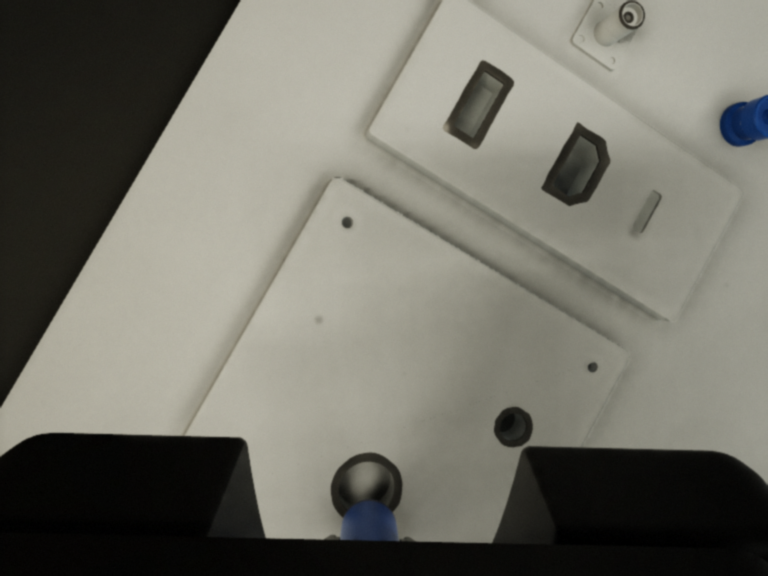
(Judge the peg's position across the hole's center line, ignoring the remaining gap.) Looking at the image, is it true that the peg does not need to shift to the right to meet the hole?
No
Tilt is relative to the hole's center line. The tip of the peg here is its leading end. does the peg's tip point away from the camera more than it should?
yes
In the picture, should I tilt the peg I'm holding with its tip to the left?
Yes
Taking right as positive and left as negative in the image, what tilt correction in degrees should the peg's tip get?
-6°
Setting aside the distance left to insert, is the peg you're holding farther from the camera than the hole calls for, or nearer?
Farther
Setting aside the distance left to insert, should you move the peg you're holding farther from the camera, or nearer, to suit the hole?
Nearer
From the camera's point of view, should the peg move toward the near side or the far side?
Toward the near side.
